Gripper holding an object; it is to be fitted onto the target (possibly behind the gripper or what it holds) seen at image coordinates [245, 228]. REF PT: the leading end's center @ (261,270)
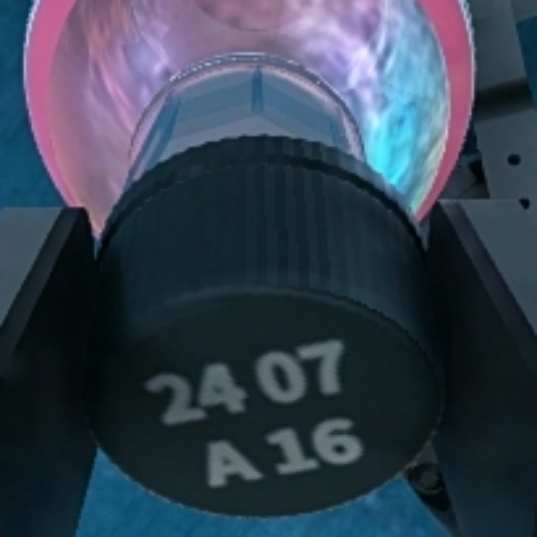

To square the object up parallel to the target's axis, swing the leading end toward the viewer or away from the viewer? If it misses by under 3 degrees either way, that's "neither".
away

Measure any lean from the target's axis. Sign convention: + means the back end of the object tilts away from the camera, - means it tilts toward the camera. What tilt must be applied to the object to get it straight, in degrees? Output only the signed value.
-17

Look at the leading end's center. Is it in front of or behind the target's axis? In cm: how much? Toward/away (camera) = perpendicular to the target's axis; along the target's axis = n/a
behind, 0.2 cm

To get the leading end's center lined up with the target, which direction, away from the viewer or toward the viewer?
toward

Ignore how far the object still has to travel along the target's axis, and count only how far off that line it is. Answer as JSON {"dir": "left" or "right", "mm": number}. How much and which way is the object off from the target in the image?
{"dir": "right", "mm": 2}

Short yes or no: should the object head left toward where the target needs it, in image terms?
Yes
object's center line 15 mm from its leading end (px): (264,386)
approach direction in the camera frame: [-0.02, -0.44, 0.90]
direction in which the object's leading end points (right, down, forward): [-0.03, -0.68, 0.73]
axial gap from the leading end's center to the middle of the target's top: 0.6 cm
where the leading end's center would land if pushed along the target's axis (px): (261,247)
